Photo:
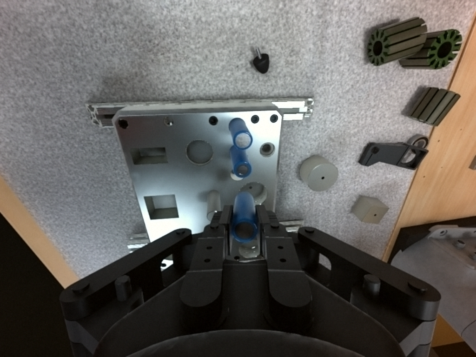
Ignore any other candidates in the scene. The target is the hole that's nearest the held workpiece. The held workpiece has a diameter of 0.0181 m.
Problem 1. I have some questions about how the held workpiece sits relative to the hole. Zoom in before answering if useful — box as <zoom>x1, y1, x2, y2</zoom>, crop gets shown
<zoom>170, 140, 310, 280</zoom>
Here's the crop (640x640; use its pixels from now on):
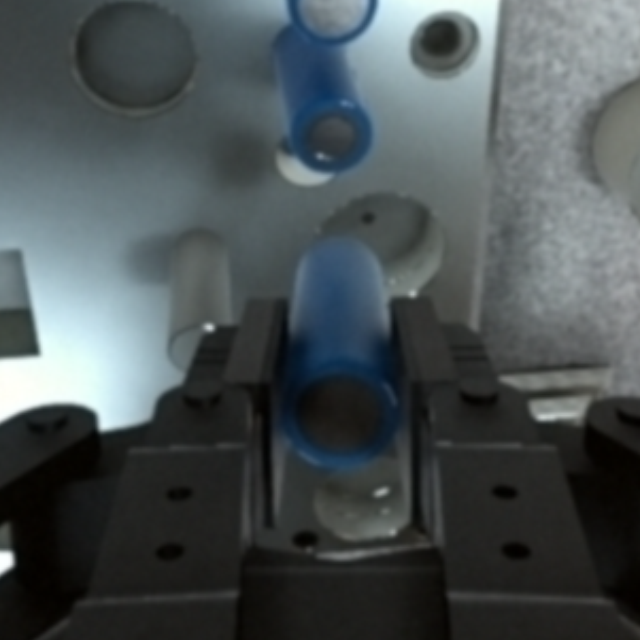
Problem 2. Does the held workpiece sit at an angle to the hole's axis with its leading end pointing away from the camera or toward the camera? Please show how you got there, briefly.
If it were straight, the held workpiece would be seen about 36° from end-on
It's seen about 19° from end-on
Its back end leans 36 - 19 = 17° toward the camera, so its leading end points away from the camera
Answer: Away
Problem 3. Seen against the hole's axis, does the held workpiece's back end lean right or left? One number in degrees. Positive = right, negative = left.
-4
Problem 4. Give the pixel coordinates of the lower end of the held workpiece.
[339, 276]
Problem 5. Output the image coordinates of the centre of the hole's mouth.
[310, 156]
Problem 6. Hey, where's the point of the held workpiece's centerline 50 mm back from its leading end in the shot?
[339, 376]
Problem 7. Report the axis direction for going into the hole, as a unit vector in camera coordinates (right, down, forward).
[-0.11, -0.48, 0.87]
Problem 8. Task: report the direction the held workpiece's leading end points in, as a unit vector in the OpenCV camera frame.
[0.03, -0.22, 0.97]
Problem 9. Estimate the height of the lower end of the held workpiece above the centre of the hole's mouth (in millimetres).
57.9 mm
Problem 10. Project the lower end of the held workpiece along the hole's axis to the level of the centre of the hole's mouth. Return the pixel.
[309, 153]
